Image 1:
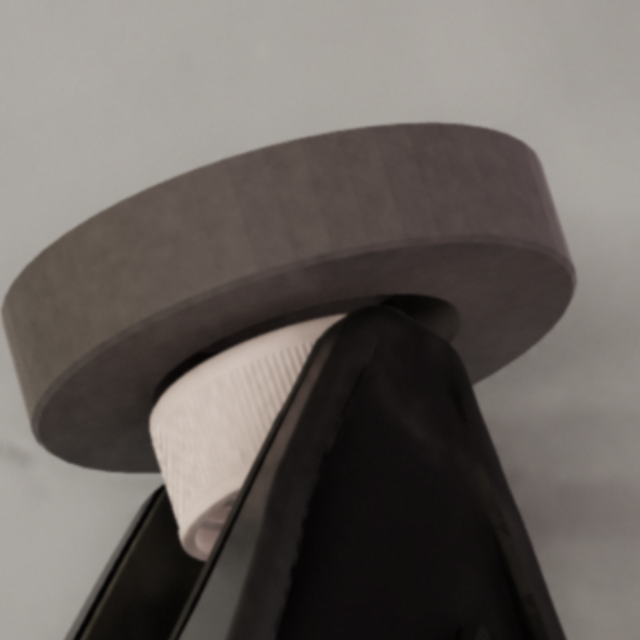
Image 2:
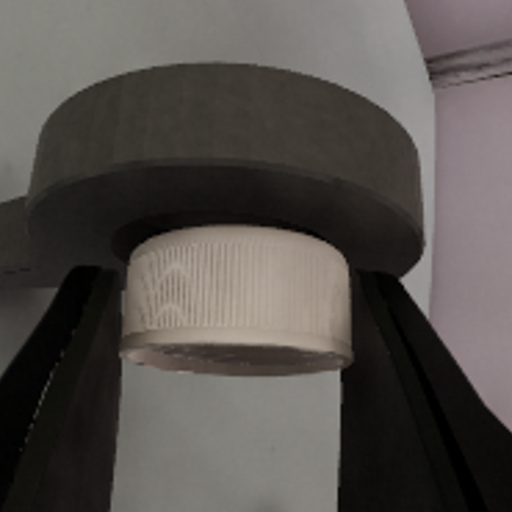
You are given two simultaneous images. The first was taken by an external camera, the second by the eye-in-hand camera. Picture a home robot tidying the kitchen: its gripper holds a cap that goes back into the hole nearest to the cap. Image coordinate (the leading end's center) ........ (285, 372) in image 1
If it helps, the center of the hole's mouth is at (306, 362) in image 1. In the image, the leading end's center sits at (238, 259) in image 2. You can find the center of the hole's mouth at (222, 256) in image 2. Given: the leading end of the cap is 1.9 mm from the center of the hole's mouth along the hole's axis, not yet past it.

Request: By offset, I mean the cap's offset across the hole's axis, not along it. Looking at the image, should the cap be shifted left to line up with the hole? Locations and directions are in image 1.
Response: No
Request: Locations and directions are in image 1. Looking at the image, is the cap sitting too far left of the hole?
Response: Yes
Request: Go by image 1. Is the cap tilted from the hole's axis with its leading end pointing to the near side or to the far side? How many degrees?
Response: 0 deg
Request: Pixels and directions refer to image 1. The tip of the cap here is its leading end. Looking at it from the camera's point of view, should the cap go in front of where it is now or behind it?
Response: behind
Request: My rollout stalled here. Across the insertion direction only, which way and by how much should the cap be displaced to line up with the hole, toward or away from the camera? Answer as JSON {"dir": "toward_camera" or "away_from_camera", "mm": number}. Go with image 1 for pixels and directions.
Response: {"dir": "away_from_camera", "mm": 5}
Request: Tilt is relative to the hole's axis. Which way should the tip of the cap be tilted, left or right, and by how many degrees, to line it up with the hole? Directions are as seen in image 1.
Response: Right, 2 degrees
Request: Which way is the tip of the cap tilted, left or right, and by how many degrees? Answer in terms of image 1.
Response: Left, 2 degrees
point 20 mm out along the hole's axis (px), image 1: (361, 546)
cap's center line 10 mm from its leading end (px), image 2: (236, 332)
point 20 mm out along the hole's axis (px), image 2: (212, 396)
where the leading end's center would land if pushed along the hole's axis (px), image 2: (239, 246)
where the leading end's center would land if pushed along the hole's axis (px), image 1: (280, 355)
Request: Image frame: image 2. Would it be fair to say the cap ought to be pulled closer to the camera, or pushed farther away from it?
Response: pushed
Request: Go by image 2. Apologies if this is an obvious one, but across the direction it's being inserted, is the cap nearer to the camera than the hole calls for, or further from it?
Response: nearer
